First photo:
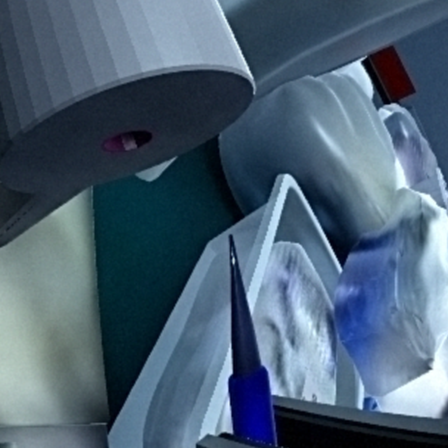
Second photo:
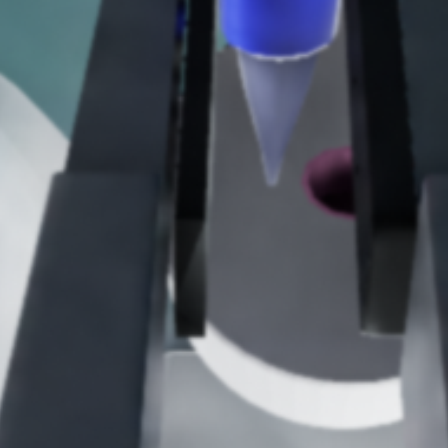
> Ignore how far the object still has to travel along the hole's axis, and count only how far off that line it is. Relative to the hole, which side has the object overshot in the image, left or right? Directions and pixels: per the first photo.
Right
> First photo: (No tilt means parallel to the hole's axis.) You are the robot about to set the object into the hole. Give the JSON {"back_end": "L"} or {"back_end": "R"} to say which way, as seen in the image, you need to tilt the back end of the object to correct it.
{"back_end": "R"}
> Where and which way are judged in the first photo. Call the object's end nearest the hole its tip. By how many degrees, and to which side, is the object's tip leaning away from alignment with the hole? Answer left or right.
13 degrees, right
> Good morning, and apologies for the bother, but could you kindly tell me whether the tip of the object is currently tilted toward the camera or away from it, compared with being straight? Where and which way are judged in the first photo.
Toward
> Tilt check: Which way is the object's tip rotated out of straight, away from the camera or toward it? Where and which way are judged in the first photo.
The tip is rotated 6° toward the camera.
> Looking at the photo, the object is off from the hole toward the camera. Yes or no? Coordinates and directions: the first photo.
No
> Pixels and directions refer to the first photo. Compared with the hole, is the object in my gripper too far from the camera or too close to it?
It's too far from the camera.
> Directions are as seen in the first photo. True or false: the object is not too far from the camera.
False
